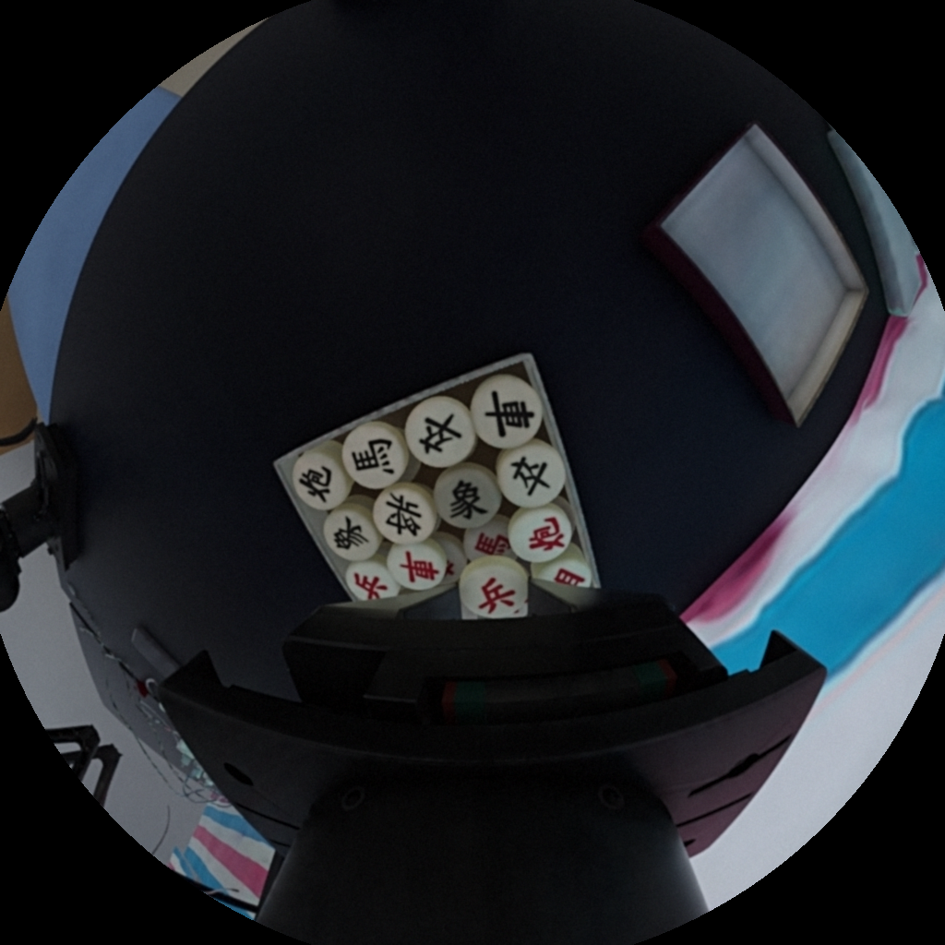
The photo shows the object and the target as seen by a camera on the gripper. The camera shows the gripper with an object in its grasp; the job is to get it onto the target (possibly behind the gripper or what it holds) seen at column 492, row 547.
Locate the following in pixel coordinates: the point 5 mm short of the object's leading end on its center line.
(493, 588)

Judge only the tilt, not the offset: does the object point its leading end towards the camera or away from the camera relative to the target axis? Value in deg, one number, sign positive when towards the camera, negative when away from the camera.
0

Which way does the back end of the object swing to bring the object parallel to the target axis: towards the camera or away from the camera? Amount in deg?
0°

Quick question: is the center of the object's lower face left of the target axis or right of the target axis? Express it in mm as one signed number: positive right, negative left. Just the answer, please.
0

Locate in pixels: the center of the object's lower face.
(493, 580)

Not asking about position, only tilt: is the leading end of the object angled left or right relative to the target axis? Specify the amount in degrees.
right, 1°

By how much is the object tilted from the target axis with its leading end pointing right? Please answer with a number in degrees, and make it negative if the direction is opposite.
1

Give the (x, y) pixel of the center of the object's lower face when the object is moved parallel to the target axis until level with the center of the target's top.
(493, 552)

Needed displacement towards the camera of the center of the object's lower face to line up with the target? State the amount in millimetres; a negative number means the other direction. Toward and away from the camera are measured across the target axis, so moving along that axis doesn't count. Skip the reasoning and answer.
3

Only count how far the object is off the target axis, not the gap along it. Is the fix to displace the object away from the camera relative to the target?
No

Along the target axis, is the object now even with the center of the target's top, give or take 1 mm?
no

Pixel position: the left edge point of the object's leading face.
(461, 580)

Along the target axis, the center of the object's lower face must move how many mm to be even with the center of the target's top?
21 mm

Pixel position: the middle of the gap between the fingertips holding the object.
(493, 596)

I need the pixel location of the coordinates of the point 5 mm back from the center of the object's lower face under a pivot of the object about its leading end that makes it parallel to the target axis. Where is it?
(493, 587)
